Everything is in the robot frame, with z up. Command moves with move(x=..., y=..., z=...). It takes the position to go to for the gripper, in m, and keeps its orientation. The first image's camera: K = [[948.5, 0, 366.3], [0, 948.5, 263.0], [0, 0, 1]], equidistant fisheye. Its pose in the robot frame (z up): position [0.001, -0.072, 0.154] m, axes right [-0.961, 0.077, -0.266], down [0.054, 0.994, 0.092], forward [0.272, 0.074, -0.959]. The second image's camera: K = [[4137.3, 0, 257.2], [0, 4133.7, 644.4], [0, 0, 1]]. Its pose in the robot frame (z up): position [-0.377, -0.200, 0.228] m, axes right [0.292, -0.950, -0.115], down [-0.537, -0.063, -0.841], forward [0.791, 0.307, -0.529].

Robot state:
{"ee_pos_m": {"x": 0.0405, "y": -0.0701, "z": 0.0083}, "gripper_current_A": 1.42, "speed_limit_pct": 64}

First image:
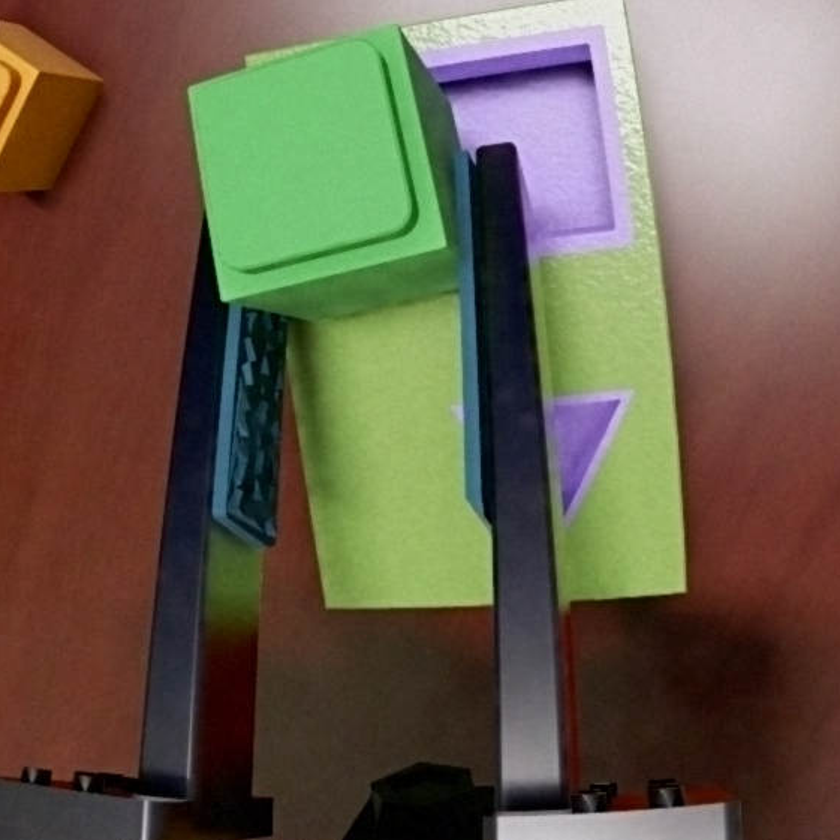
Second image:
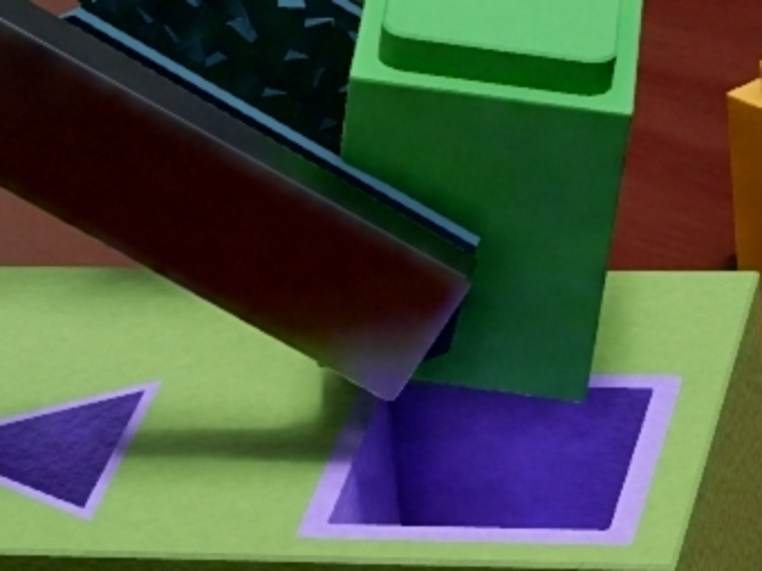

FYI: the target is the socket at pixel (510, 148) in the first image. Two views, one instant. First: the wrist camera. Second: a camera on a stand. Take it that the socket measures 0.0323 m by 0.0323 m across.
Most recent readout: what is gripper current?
1.42 A

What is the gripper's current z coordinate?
0.0083 m

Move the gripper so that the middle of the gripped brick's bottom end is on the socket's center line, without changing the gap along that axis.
move(x=0.0183, y=-0.0793, z=0.0083)

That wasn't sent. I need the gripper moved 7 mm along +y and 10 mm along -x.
move(x=0.0305, y=-0.0631, z=0.0083)
